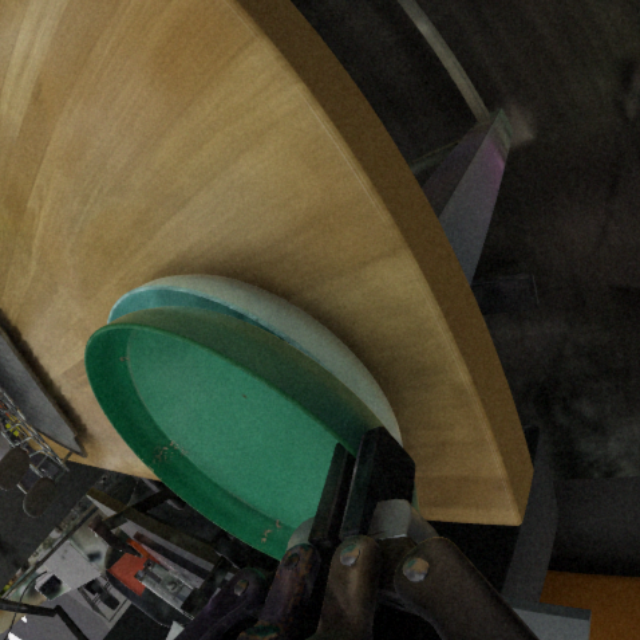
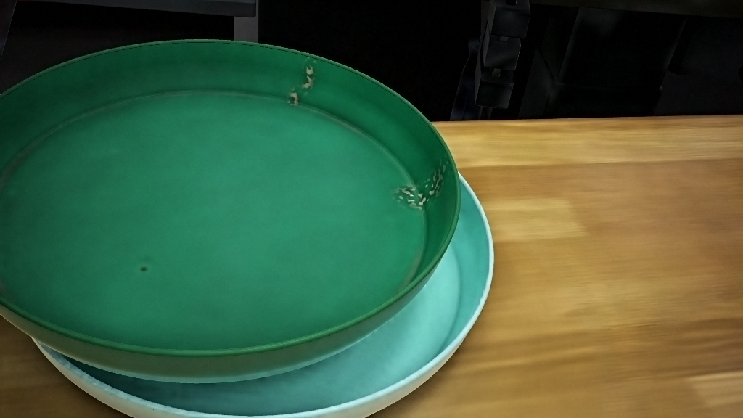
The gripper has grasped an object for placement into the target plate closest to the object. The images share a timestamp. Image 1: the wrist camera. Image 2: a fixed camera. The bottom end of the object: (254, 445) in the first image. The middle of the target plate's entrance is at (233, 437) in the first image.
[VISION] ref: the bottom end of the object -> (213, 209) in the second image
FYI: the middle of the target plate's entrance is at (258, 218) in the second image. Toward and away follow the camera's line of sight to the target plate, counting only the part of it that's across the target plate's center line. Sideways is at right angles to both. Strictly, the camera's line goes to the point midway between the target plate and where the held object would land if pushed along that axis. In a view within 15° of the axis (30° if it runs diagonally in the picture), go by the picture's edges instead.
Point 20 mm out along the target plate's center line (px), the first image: (211, 465)
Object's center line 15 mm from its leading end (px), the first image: (238, 468)
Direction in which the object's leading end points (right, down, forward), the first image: [0.52, -0.67, 0.53]
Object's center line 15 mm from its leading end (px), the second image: (213, 178)
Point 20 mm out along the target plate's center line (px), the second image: (259, 178)
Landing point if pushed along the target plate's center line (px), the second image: (214, 214)
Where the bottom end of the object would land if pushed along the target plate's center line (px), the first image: (257, 442)
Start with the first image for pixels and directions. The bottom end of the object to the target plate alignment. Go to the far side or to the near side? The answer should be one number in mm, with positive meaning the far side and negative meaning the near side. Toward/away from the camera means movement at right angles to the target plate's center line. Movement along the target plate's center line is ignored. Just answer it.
12.8
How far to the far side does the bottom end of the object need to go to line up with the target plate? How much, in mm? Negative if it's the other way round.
12.8
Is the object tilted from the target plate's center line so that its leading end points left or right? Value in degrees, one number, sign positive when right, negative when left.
-1
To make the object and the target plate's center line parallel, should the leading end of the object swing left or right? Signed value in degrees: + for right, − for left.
1
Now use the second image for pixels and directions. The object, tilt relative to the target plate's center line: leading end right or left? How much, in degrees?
0 degrees
